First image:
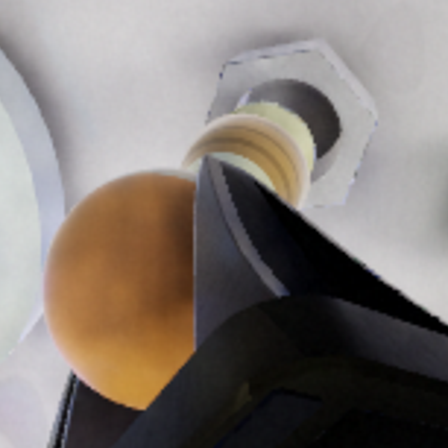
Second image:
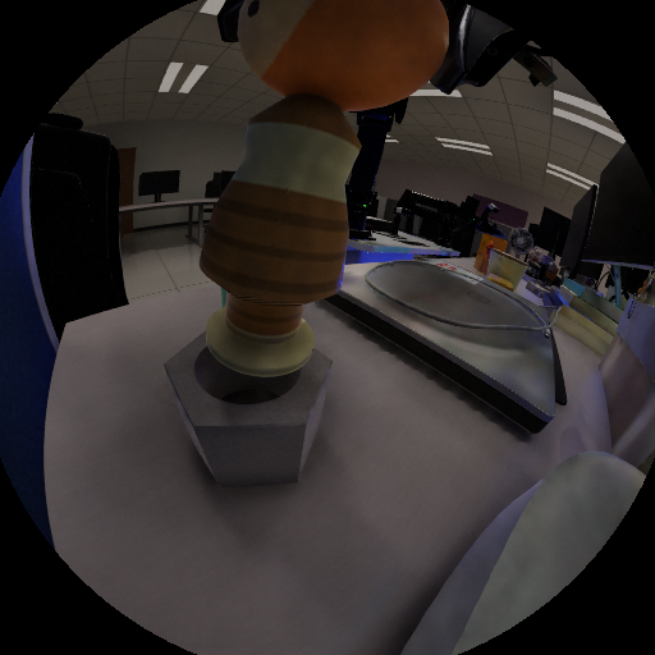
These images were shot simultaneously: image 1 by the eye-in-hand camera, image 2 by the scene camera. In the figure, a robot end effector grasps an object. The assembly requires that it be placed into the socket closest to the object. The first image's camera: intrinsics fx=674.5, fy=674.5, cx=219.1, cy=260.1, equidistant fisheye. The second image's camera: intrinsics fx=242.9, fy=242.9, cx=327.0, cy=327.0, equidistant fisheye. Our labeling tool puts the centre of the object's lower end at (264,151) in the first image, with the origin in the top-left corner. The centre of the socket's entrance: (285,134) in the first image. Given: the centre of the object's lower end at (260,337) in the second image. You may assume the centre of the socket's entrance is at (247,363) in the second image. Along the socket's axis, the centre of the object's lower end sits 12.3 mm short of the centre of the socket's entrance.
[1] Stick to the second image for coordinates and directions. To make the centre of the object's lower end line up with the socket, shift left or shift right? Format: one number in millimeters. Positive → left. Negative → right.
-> 4
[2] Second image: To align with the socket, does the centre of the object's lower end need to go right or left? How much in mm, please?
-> left, 4 mm
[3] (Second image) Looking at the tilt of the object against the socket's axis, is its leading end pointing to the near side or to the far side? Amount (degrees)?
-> far side, 4°
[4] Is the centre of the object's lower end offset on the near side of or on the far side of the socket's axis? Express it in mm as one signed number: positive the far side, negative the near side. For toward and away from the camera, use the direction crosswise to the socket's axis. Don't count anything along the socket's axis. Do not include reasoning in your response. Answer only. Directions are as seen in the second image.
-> -4
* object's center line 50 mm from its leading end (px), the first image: (213,219)
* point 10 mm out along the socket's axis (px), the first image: (282,141)
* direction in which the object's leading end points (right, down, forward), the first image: [0.29, -0.45, 0.85]
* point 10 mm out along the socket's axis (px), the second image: (246,336)
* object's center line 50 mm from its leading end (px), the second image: (302,142)
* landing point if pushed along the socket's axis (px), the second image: (260,370)
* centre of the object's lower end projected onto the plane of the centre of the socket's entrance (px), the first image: (269,141)
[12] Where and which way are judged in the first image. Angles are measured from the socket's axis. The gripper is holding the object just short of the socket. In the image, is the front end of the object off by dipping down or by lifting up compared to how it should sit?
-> up
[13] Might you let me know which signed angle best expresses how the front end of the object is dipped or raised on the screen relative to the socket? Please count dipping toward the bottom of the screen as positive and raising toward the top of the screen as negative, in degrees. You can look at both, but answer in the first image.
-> -4°
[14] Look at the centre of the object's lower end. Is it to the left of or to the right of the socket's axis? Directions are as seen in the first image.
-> left
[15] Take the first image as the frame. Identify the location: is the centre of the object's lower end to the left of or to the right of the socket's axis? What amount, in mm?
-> left, 5 mm
